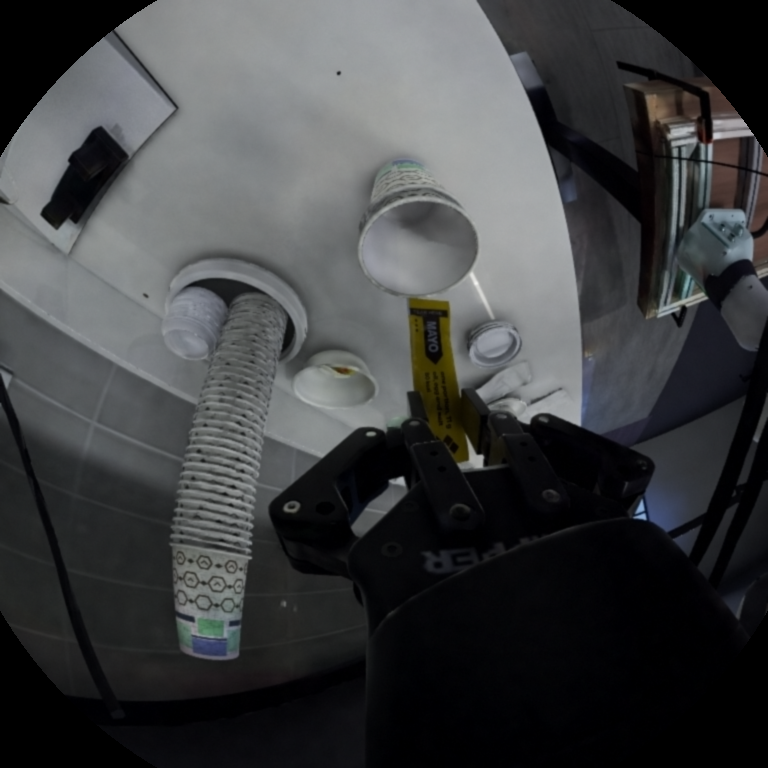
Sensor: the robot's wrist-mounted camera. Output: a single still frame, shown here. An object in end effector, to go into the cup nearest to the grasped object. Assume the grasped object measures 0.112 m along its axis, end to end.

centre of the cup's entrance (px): [420, 253]
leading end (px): [427, 299]
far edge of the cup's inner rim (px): [428, 294]
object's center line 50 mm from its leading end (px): [435, 364]
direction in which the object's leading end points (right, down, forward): [-0.03, -0.92, 0.39]
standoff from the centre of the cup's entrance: 31.7 mm
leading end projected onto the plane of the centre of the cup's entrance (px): [422, 271]
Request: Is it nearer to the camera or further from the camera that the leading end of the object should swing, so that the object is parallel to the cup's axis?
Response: further
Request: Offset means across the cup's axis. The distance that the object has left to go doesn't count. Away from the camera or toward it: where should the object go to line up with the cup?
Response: Toward it
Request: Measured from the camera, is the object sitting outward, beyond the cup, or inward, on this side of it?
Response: Outward
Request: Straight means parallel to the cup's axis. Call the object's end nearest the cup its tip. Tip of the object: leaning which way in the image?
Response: Right
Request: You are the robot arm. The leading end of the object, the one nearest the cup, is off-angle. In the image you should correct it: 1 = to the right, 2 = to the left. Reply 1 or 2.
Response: 2
